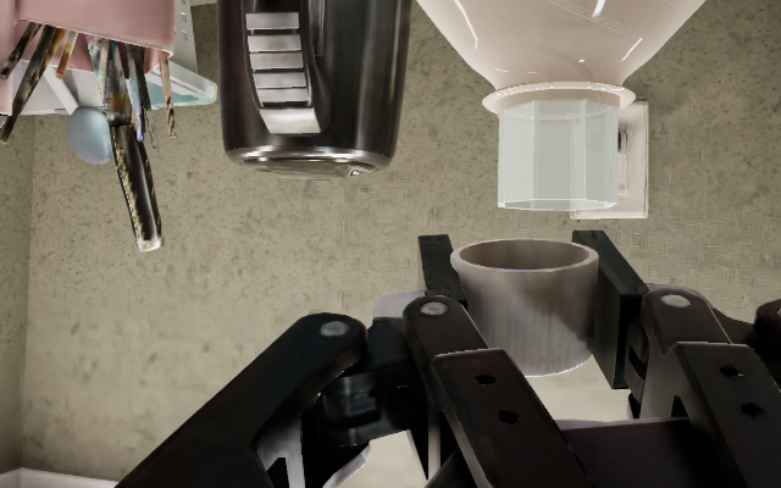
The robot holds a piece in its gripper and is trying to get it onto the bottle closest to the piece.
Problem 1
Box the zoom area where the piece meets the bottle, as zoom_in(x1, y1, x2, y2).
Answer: zoom_in(410, 120, 690, 400)
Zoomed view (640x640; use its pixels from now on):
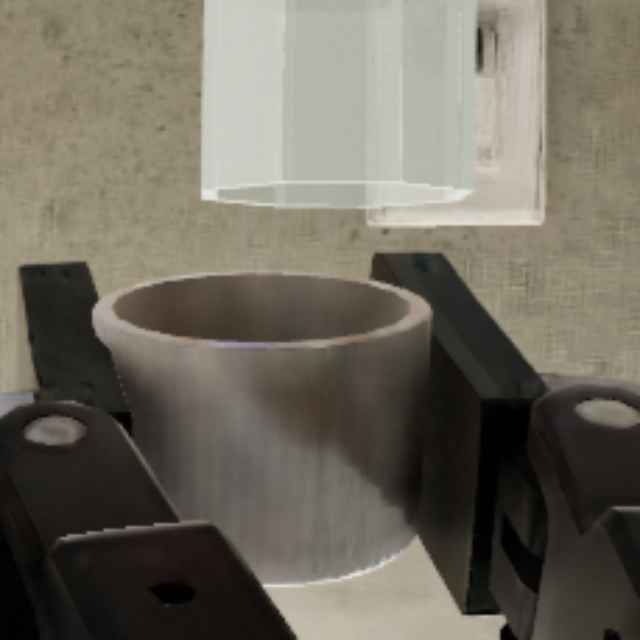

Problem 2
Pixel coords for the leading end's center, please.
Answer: (259, 302)

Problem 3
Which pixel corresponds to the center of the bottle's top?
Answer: (331, 195)

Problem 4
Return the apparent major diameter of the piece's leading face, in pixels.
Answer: 339 px

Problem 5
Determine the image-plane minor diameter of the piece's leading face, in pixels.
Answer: 79 px

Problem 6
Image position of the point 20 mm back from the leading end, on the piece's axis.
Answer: (256, 497)

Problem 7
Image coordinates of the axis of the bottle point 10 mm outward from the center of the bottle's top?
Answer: (330, 298)

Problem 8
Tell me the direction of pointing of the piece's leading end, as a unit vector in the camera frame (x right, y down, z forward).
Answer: [-0.03, -0.97, -0.23]

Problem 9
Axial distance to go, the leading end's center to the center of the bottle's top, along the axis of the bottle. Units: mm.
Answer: 10.6 mm

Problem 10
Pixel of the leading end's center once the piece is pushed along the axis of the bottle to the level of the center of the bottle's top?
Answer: (260, 193)

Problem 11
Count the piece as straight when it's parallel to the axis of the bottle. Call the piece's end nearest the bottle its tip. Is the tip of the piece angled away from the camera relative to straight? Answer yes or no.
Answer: no

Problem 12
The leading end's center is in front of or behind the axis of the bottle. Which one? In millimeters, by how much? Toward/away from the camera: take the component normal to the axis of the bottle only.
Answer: Unclear from this view: somewhere between 12.0 mm in front and 0.0 mm. A closer look or another angle would help.

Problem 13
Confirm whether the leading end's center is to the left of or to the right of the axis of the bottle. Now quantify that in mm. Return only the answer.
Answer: left, 6.7 mm

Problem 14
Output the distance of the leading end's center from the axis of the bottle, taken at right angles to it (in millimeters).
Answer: 6.9 mm
